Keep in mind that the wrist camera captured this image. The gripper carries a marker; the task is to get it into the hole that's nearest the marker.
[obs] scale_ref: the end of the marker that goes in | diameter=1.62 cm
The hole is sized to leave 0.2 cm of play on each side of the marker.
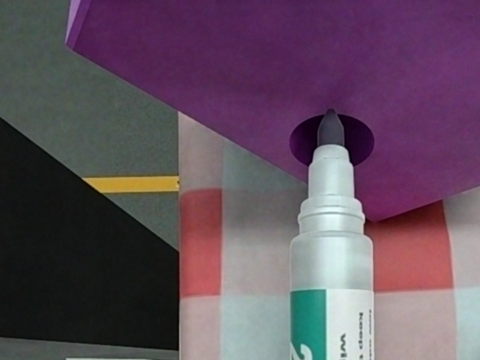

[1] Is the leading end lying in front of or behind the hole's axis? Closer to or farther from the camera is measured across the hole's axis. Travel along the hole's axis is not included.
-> in front
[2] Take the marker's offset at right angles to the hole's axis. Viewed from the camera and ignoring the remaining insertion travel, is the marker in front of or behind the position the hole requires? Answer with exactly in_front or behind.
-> in_front
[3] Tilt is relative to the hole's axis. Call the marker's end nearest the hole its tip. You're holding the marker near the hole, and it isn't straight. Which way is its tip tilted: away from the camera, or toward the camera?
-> toward
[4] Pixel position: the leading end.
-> (330, 109)
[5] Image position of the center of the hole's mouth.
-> (331, 146)
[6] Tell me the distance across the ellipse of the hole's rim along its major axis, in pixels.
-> 86
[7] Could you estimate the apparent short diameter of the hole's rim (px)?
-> 57
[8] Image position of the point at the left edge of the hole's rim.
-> (289, 146)
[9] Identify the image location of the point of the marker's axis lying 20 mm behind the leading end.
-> (331, 210)
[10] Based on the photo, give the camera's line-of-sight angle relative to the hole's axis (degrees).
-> 54
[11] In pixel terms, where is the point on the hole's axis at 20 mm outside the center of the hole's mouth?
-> (332, 225)
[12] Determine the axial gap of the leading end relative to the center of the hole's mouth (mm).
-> 1.5
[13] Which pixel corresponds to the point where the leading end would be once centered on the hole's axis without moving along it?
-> (331, 151)
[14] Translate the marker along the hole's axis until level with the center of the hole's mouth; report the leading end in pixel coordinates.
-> (330, 103)
